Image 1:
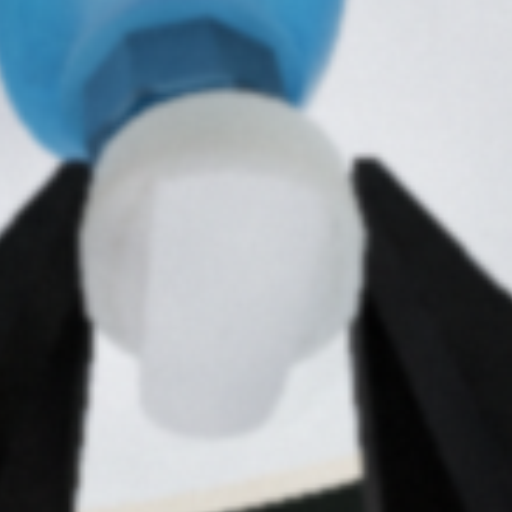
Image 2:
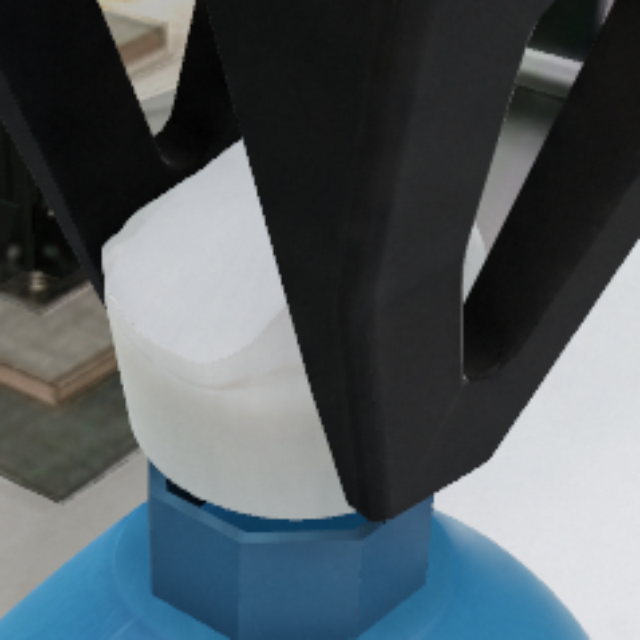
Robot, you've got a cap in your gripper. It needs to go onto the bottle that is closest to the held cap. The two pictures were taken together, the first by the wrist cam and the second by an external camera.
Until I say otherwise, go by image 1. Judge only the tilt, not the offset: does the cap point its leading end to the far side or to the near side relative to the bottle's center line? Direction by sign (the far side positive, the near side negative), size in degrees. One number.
+15
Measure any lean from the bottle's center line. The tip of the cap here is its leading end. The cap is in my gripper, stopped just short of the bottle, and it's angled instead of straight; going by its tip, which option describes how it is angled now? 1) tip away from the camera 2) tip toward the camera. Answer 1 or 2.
1
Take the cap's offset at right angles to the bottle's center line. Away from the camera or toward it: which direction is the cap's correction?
Toward the camera.
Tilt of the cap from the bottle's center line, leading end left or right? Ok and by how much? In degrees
6° right
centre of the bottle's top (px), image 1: [194, 155]
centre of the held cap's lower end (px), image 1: [220, 205]
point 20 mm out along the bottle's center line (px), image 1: [217, 287]
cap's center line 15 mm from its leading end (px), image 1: [222, 283]
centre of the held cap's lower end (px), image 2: [303, 384]
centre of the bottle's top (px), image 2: [288, 458]
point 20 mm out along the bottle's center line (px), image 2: [296, 256]
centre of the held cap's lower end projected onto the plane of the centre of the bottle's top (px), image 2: [301, 430]
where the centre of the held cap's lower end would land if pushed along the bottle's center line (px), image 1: [215, 175]
